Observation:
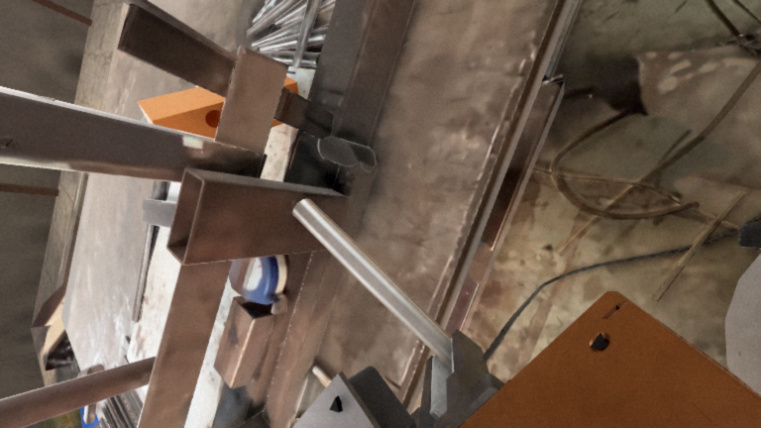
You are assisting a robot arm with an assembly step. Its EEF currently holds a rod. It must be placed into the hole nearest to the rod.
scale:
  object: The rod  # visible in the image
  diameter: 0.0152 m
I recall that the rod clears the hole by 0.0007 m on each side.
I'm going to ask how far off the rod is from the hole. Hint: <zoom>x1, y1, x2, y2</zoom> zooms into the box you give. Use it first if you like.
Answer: <zoom>160, 70, 360, 270</zoom>
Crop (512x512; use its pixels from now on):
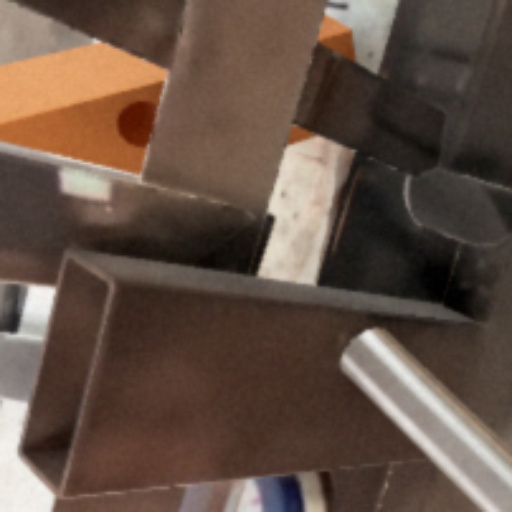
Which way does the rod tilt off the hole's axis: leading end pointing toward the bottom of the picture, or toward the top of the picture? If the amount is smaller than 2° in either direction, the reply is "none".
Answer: up
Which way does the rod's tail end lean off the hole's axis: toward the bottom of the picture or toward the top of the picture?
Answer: down
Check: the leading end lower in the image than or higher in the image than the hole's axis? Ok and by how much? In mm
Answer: 6 mm lower
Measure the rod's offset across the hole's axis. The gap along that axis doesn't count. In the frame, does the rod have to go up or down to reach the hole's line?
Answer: It has to go up in the frame.
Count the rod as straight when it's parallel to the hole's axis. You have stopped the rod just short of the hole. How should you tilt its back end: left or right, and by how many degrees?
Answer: Left, 4°
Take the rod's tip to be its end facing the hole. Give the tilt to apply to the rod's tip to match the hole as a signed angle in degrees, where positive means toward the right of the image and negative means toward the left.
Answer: +4°
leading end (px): (362, 348)
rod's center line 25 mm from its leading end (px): (424, 408)
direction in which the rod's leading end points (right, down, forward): [-0.71, -0.62, 0.33]
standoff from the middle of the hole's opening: 140 mm
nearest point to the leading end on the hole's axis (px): (358, 331)
